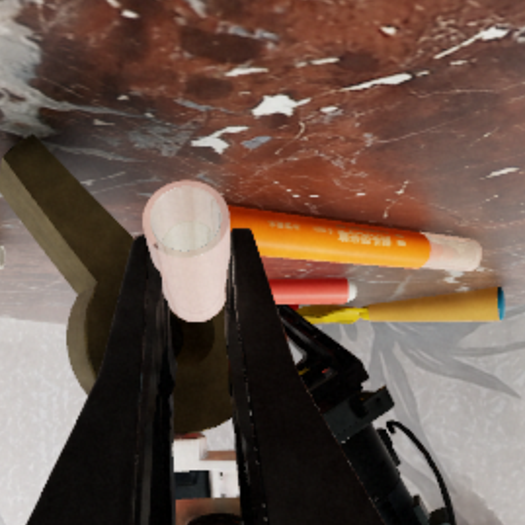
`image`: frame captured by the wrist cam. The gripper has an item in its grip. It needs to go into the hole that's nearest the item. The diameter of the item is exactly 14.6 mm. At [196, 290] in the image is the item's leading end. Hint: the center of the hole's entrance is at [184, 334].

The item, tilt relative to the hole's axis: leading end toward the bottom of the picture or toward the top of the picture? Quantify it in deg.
18° down
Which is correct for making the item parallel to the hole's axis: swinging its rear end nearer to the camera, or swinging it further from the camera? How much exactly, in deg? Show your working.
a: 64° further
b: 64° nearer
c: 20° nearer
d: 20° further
Leading end at [196, 290]
30 mm back along its center line: [187, 232]
If it were straight, that would be at [260, 268]
The difference has a component of 52.8 px nearer to the camera
At about 5.21 px/mm, that's 52.8 / 5.21 = 10.1 mm
Its rear end leans asin(10.1 / 30) = 20° that way, so its leading end points further from the camera
=> d
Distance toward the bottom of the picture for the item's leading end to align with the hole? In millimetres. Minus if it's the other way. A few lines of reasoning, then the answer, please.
Leading end at [196, 290], hole at [184, 334]
Gap along the axis ≈ 9.3 mm
Pushed straight in, it lands at [181, 295]
Its miss has a component of 37.9 px toward the top of the picture
Scale that way ≈ 4.29 px/mm
Offset = 37.9 / 4.29 = 8.8 mm
=> 8.8
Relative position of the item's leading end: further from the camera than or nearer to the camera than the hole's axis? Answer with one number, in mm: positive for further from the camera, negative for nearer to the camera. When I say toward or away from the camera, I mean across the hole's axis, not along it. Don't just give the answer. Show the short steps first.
Leading end at [196, 290], hole at [184, 334]
Gap along the axis ≈ 9.3 mm
Pushed straight in, it lands at [181, 295]
Its miss has a component of 6.3 px further from the camera
Scale that way ≈ 4.02 px/mm
Offset = 6.3 / 4.02 = 1.6 mm
=> 1.6
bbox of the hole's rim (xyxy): [153, 302, 214, 367]
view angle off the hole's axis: 21°
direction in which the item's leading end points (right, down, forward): [0.03, 0.47, 0.88]
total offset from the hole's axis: 9.0 mm
